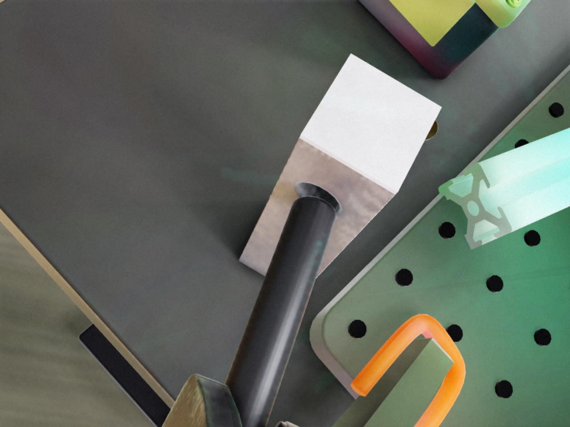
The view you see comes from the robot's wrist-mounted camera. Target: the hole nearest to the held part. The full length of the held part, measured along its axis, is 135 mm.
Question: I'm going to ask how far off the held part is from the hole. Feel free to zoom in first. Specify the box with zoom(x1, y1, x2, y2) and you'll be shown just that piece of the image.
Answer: zoom(200, 140, 390, 330)
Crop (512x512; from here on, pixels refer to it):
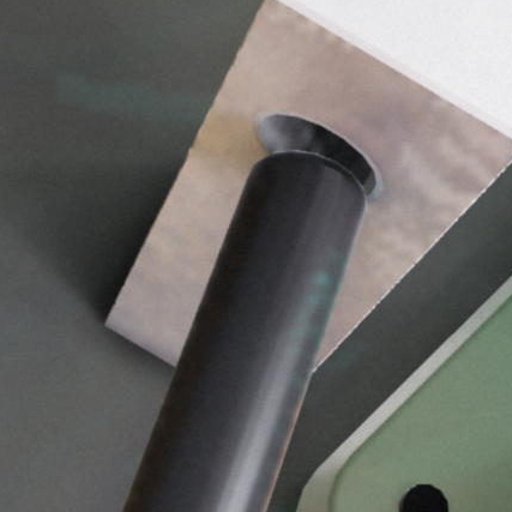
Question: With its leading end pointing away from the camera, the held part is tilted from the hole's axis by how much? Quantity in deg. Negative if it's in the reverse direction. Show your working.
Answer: If it were straight, the held part would be seen about 65° from end-on
It's seen about 59° from end-on
Its back end leans 65 - 59 = 6° nearer to the camera, so its leading end points further from the camera
So: 6
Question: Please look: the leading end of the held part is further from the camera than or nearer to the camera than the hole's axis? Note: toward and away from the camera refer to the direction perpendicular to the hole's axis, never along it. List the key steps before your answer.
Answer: Leading end at [313, 176], hole at [317, 156]
Gap along the axis ≈ 0.9 mm
Pushed straight in, it lands at [317, 169]
Its miss has a component of 10.5 px further from the camera
Scale that way ≈ 4.87 px/mm
Offset = 10.5 / 4.87 = 2.2 mm
So: further
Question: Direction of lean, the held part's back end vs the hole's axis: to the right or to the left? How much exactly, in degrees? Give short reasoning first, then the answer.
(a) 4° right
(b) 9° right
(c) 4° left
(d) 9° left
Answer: Leading end at [313, 176]
30 mm back along its center line: [209, 472]
If it were straight, that would be at [151, 458]
The difference has a component of 56.0 px to the right
At about 12.1 px/mm, that's 56.0 / 12.1 = 4.6 mm
Its back end leans asin(4.6 / 30) = 9° that way, so its leading end points to the left
So: b
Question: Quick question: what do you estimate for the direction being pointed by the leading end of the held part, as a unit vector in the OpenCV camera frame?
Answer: [0.31, -0.81, 0.50]
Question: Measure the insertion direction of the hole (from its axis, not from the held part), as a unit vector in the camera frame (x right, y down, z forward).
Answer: [0.47, -0.79, 0.40]
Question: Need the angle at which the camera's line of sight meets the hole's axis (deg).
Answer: 64°
